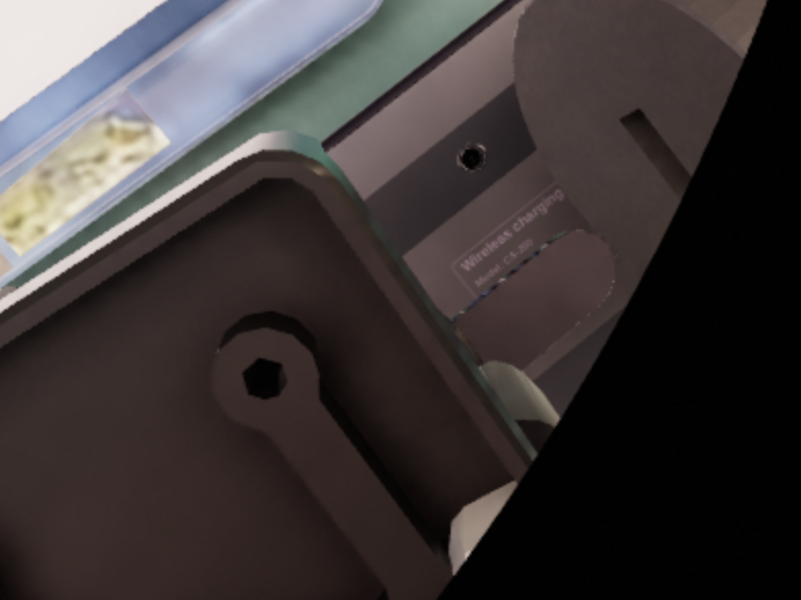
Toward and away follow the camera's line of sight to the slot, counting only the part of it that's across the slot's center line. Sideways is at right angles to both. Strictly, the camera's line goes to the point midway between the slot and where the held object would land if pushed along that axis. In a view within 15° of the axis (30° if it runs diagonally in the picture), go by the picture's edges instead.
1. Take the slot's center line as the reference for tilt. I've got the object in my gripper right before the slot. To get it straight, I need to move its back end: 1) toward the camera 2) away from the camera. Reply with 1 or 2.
1

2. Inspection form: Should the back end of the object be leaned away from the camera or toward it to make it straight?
The back end should be leaned 5° toward the camera.

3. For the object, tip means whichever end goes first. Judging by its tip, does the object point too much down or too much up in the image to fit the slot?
down

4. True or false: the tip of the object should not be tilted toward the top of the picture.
False

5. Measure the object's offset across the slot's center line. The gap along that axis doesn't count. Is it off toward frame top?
No

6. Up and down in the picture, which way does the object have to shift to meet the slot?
Up

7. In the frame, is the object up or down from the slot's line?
It's down from the line in the frame.

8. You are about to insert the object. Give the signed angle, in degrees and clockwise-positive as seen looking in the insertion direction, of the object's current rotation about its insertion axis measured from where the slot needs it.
+8°

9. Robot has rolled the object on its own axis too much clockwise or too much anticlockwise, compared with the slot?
clockwise

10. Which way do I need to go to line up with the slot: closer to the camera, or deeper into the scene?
Closer to the camera.
